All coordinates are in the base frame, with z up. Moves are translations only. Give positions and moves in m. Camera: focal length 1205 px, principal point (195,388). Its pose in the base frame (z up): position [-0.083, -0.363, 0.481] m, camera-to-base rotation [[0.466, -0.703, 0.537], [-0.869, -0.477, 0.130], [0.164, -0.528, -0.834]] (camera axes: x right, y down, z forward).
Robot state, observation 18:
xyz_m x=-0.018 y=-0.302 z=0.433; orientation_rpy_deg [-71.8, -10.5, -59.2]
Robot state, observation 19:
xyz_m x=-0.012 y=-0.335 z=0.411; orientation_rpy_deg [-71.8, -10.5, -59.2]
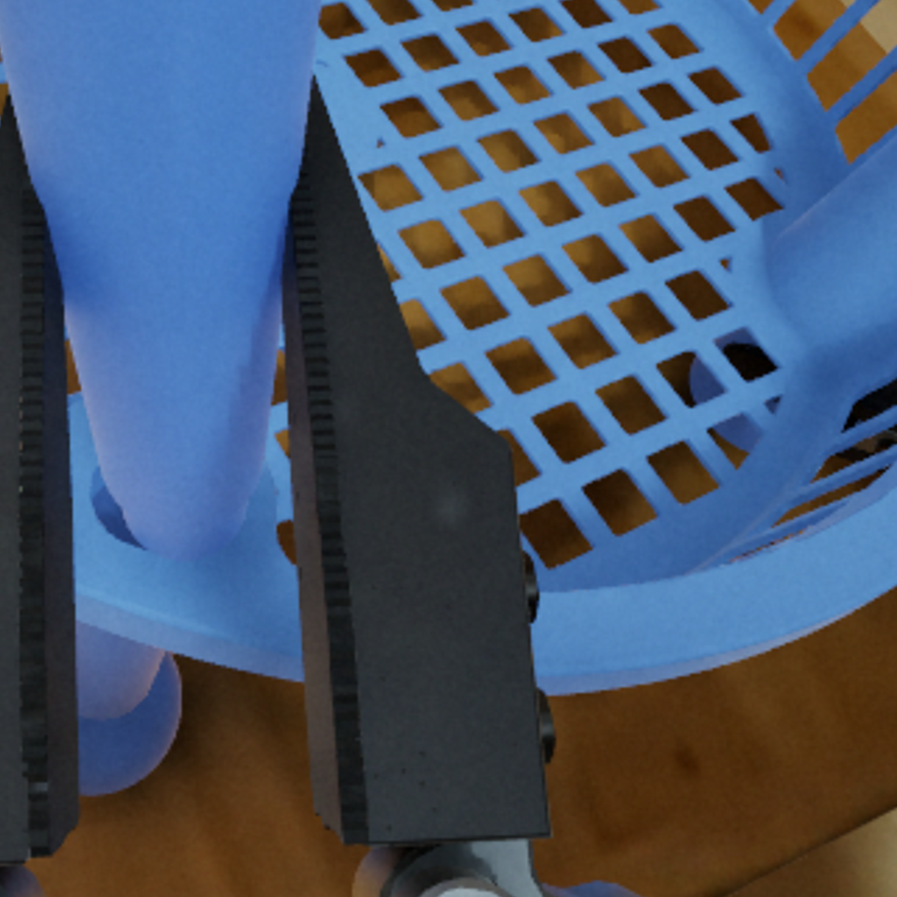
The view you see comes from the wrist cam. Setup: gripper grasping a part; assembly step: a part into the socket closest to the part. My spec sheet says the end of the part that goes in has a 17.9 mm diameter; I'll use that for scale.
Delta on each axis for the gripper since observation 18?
x=0.006 y=-0.033 z=-0.022
